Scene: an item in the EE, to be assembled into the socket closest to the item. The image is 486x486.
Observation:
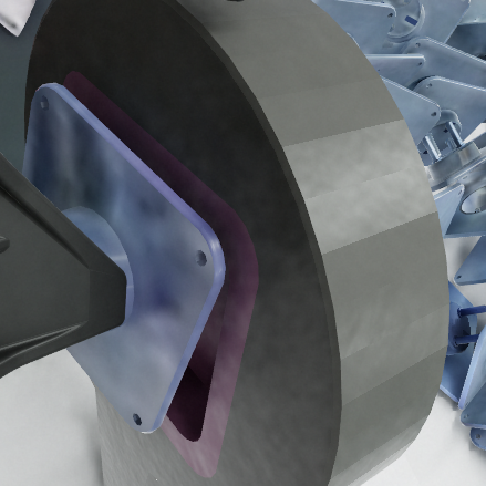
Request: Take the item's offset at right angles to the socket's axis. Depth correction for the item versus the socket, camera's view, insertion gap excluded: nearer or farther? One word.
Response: farther

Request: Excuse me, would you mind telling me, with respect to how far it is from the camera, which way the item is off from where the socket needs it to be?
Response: Too near the camera

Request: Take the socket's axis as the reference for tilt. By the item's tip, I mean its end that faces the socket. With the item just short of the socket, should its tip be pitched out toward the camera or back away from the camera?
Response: Out toward the camera

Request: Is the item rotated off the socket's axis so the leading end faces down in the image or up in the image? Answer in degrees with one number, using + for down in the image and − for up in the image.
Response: -1

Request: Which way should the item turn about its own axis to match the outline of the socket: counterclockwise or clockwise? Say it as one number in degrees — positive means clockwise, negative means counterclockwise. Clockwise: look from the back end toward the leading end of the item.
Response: -8

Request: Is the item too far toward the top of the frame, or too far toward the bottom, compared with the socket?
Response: Too far toward the top

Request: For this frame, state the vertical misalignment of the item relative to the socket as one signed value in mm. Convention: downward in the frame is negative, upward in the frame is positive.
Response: +6.1 mm

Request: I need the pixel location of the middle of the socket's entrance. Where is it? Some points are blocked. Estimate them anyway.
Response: [137, 281]

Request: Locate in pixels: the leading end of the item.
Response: [104, 265]

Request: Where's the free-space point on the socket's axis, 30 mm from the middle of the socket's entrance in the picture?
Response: [21, 319]

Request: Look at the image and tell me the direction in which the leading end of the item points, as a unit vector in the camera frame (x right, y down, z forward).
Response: [0.66, -0.30, 0.69]

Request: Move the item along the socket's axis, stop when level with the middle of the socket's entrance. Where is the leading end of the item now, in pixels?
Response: [140, 254]

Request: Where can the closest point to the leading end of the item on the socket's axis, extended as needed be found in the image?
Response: [102, 292]
